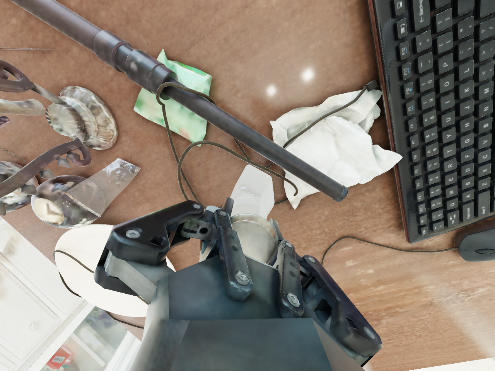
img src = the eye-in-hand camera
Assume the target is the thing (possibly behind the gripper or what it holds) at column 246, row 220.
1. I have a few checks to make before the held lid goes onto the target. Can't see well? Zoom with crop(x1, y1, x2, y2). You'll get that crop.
crop(200, 170, 300, 270)
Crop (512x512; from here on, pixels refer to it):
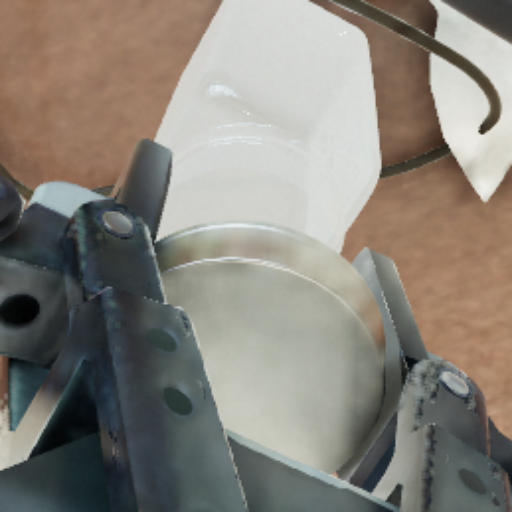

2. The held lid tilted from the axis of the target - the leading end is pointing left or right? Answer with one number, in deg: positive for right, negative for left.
-1

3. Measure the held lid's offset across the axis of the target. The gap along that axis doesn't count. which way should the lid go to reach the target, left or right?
left

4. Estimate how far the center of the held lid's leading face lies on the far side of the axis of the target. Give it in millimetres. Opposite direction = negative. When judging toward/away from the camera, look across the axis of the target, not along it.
0

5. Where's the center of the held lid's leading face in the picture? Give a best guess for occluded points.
[241, 342]

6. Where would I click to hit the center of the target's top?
[238, 257]

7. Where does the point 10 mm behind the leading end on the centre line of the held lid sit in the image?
[237, 384]

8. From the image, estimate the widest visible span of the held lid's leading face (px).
284

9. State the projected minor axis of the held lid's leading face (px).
236

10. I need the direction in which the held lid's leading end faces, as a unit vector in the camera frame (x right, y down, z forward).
[0.05, -0.35, 0.94]

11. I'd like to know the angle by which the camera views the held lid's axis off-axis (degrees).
37

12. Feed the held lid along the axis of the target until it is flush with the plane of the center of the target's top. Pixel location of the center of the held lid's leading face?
[250, 259]
